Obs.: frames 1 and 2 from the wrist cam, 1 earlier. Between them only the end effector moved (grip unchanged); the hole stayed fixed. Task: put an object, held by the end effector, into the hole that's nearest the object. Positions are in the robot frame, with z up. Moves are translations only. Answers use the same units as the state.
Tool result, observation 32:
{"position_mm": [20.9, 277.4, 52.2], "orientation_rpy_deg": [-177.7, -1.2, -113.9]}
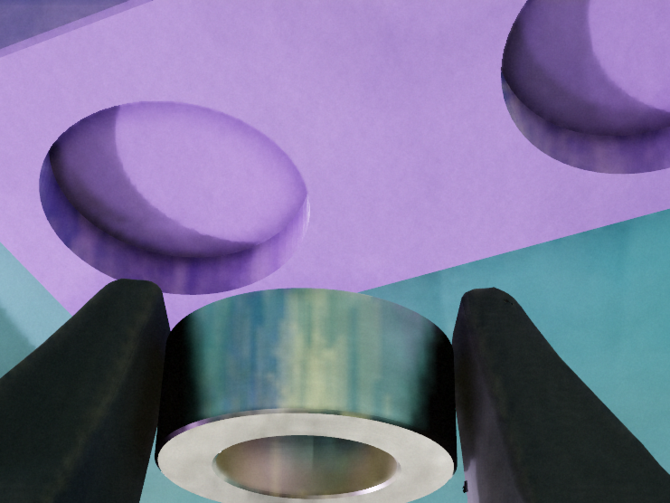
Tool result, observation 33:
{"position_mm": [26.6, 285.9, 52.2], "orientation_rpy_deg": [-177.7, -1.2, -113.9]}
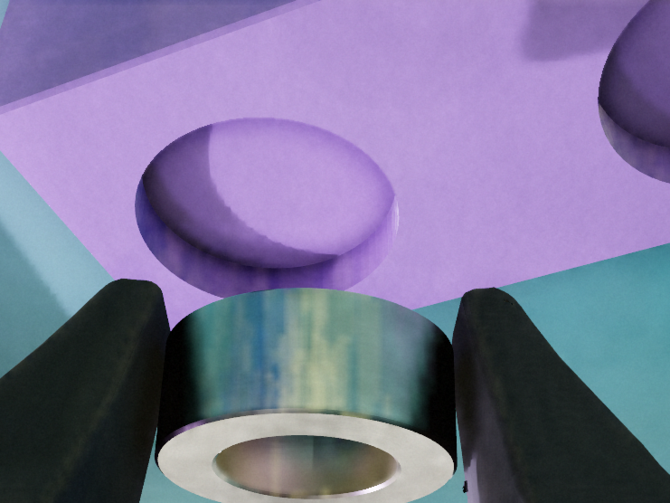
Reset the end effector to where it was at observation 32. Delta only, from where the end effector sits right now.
[-5.7, -8.5, 0.0]
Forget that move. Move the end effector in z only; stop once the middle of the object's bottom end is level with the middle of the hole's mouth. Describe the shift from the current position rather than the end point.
[0.0, 0.0, -28.5]
